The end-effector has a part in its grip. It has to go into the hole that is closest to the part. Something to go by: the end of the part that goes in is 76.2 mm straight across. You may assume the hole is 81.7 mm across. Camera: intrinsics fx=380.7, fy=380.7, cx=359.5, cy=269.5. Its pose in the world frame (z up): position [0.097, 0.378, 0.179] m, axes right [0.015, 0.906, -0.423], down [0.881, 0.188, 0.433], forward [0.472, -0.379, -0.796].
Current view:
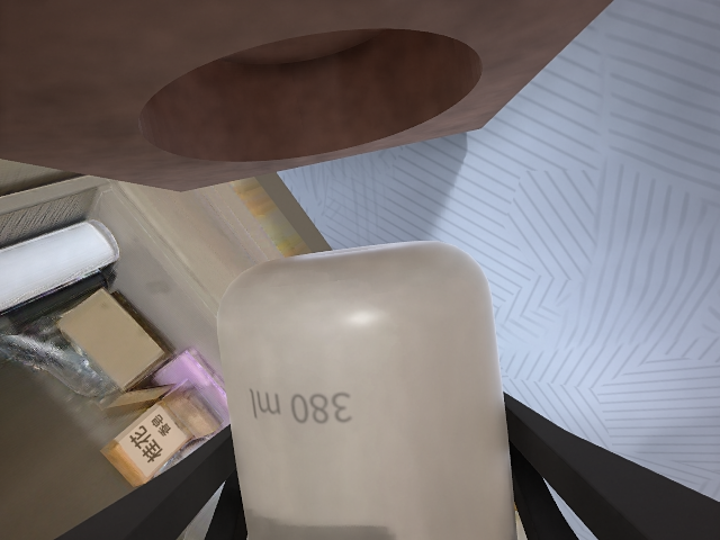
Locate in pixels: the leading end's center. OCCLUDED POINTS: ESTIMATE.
[347, 250]
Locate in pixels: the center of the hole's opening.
[317, 118]
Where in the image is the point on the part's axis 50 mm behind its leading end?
[369, 416]
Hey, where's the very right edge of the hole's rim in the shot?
[472, 89]
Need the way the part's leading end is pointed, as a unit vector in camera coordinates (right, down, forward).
[-0.13, -0.99, -0.09]
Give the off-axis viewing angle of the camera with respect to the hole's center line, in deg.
73°
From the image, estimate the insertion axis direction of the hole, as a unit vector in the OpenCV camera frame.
[-0.19, -0.98, -0.10]
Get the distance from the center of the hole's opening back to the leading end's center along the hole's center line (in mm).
35.0 mm
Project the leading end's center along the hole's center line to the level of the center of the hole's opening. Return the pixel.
[322, 126]
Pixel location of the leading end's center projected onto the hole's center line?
[344, 252]
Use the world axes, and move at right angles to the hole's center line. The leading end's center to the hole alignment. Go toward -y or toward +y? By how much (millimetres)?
+y, 2.6 mm
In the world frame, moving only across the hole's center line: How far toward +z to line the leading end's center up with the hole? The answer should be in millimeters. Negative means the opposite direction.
6.8
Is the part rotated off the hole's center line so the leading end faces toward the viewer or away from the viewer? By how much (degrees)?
0°
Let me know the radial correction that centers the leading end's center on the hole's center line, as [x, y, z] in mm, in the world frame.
[-2.9, 2.6, 6.8]
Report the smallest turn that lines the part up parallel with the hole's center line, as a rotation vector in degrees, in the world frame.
[-2, 2, 3]
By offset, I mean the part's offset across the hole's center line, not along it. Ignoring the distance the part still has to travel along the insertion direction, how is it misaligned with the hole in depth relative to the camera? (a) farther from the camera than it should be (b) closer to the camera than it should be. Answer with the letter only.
a
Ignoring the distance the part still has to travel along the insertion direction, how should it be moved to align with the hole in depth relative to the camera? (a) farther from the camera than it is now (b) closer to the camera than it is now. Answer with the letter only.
b
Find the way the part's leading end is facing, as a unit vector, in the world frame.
[-0.91, -0.27, -0.30]
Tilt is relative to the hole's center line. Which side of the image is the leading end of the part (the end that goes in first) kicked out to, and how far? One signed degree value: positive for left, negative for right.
-4°
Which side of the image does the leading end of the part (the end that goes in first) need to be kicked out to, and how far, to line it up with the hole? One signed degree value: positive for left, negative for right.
4°
